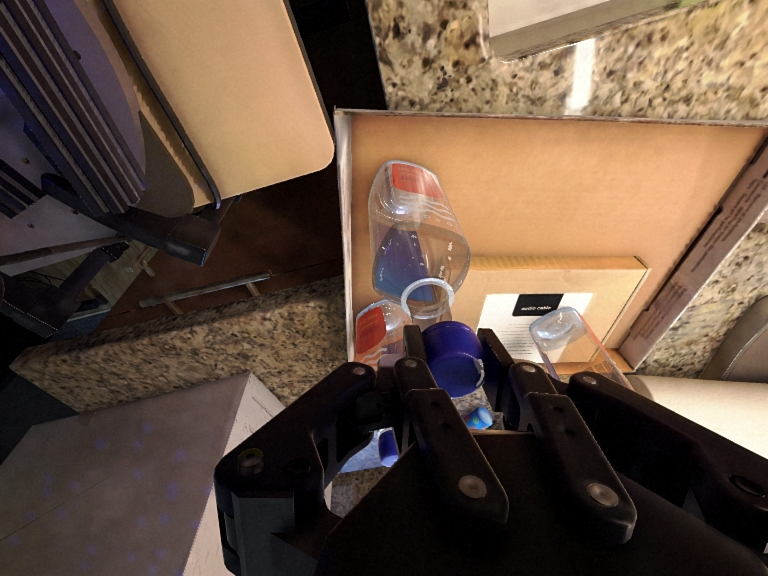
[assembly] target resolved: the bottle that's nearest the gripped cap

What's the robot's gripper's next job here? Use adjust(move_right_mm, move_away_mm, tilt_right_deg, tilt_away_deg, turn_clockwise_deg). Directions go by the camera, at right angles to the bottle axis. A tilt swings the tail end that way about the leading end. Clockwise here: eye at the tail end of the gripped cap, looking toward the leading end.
adjust(-4.3, 15.6, 1, 9, 0)
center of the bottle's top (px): (432, 321)
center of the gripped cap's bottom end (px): (446, 344)
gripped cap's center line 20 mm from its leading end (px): (453, 375)
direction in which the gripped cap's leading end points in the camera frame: [0.00, -0.52, 0.85]
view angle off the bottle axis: 46°
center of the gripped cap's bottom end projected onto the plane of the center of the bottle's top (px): (435, 300)
